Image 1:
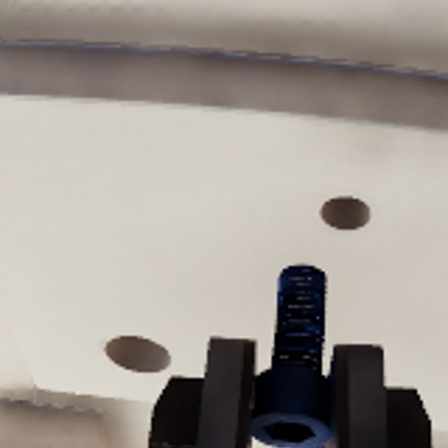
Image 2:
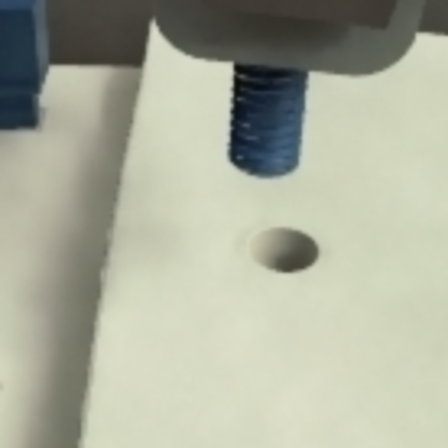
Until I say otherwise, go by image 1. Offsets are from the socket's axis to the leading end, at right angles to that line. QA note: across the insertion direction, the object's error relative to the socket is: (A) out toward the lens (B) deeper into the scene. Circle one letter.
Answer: A
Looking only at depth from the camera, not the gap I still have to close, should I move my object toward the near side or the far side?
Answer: Toward the far side.
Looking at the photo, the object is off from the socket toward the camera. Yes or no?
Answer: Yes
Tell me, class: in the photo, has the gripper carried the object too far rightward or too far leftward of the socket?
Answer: It has carried it too far leftward.
